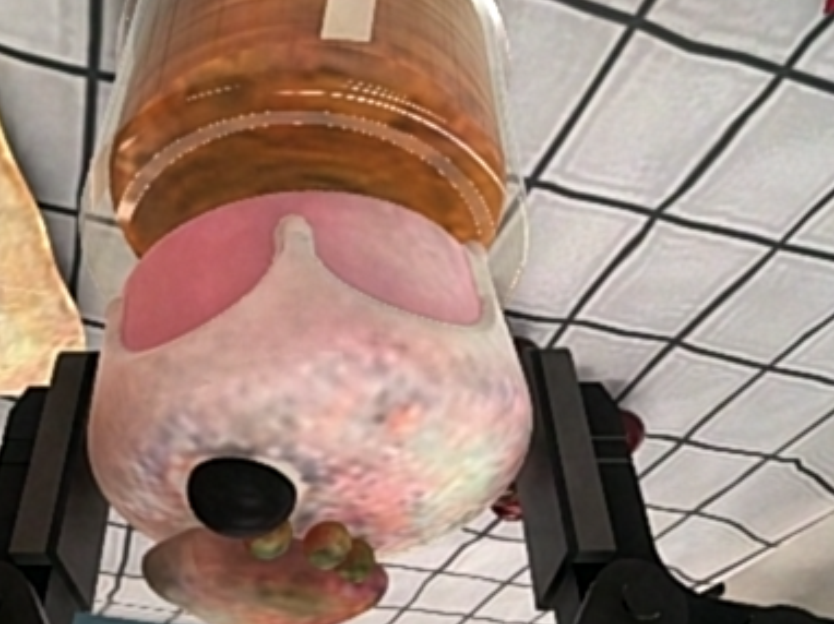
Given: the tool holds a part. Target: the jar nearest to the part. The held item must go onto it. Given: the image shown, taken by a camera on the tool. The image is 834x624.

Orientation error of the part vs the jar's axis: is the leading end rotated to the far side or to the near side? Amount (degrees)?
0.6° to the near side
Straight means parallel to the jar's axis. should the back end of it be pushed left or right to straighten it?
left
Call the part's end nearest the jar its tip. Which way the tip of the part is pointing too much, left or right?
It points too much to the left.
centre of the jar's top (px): (304, 269)
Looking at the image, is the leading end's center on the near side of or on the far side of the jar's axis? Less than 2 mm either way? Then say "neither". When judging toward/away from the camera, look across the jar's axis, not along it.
far side
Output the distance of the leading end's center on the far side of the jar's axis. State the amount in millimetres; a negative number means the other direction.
4.3
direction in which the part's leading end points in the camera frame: [-0.07, -0.80, 0.59]
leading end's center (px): (308, 312)
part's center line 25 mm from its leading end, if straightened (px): (303, 429)
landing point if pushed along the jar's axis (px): (309, 286)
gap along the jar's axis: 6.5 mm
